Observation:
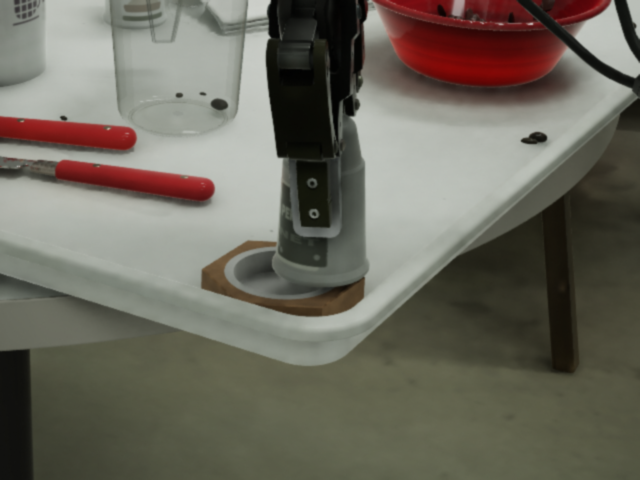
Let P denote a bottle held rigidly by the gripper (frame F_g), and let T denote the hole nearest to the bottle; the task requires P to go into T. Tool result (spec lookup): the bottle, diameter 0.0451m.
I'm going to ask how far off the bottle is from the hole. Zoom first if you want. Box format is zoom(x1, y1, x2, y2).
zoom(210, 140, 480, 410)
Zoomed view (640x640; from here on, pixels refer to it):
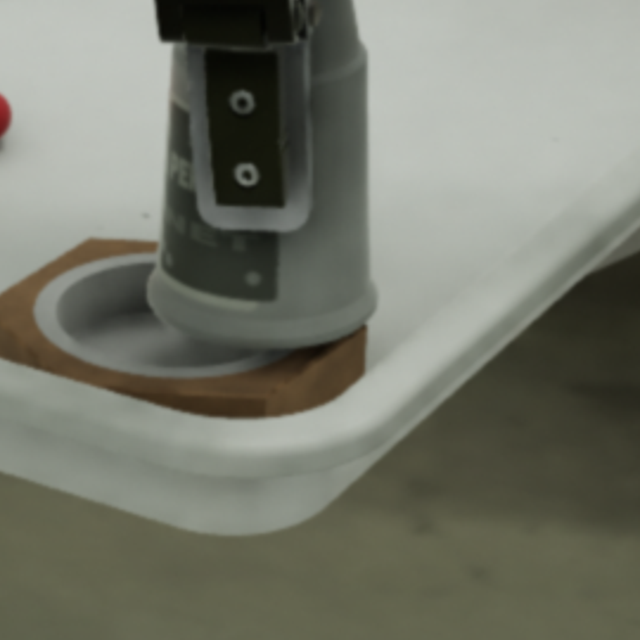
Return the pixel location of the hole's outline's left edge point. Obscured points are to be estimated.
(55, 308)
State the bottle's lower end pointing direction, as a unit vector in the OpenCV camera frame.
[-0.03, 0.91, 0.41]
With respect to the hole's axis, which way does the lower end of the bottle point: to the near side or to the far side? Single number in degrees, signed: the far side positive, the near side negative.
-1.2
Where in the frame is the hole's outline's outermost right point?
(291, 318)
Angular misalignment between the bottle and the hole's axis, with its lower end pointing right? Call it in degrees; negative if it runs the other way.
+0.9
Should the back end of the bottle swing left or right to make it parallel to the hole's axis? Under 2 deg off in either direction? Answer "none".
none
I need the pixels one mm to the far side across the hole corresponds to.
2.3
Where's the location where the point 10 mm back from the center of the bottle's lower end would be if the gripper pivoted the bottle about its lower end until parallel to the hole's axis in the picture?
(264, 254)
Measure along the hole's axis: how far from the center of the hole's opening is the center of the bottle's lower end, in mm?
3.0 mm
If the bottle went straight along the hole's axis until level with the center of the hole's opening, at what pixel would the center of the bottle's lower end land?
(261, 314)
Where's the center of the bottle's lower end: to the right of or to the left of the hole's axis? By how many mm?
17.2 mm right
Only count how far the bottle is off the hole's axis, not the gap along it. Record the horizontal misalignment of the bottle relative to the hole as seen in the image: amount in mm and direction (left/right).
17.2 mm right
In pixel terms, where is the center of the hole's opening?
(173, 313)
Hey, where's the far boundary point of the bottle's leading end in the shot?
(263, 252)
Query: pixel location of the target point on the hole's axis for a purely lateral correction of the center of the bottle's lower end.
(174, 299)
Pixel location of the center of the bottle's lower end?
(262, 300)
